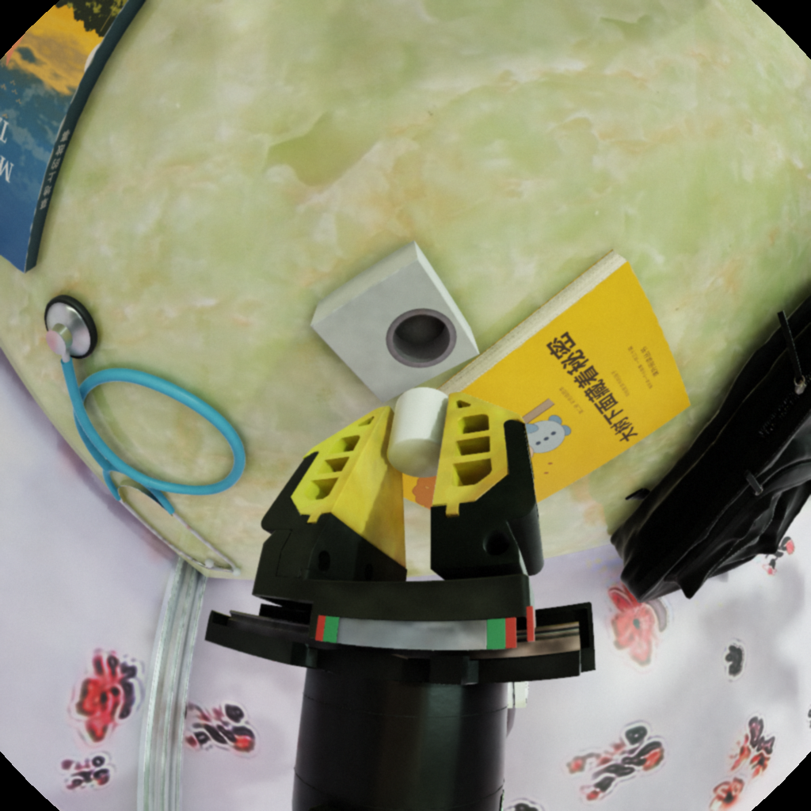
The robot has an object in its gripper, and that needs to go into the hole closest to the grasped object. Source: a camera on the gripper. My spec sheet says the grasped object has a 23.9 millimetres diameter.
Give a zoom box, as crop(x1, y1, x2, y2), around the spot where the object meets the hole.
crop(300, 300, 540, 540)
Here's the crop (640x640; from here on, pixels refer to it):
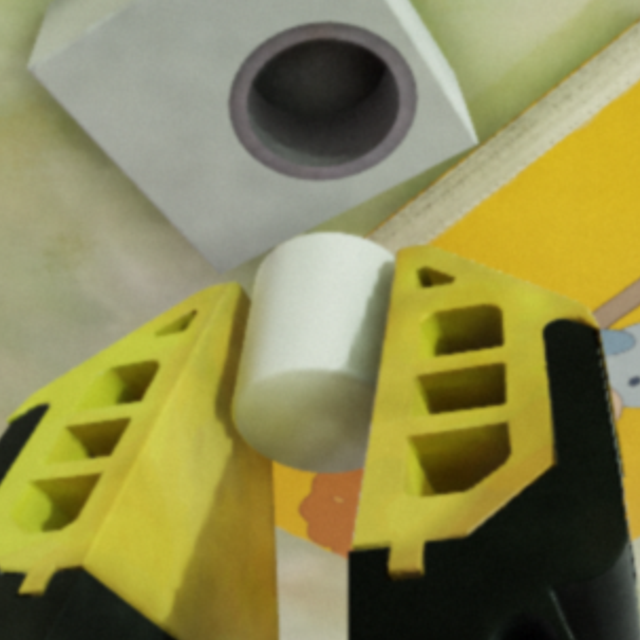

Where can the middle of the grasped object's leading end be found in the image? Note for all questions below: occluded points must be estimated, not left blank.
(333, 292)

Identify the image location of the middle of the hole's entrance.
(323, 105)

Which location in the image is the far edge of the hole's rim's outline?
(331, 166)

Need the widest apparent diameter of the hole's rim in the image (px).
153 px

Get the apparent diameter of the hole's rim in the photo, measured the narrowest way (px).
128 px

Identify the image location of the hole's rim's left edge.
(247, 115)

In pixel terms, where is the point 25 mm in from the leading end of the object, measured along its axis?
(319, 420)

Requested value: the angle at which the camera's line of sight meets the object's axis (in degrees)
44°

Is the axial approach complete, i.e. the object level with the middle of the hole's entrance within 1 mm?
No

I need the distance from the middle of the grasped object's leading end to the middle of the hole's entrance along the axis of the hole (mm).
29.6 mm

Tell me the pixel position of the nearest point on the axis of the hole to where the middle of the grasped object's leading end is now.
(338, 217)

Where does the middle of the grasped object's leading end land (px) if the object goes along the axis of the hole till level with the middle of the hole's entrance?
(319, 175)

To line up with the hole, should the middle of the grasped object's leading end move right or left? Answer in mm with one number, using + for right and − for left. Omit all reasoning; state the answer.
+2.1

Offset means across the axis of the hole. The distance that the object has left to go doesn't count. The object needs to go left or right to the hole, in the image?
Right

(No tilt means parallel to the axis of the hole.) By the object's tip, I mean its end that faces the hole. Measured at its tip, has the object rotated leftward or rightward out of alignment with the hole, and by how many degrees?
Rightward, 9°

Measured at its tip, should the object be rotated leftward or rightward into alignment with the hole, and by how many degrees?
Leftward, 9°

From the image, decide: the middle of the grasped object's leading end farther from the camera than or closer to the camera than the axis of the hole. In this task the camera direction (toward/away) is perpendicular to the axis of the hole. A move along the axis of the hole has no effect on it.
Farther

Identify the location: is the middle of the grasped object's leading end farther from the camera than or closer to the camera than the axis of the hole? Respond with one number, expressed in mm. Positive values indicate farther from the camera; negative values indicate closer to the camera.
+14.5
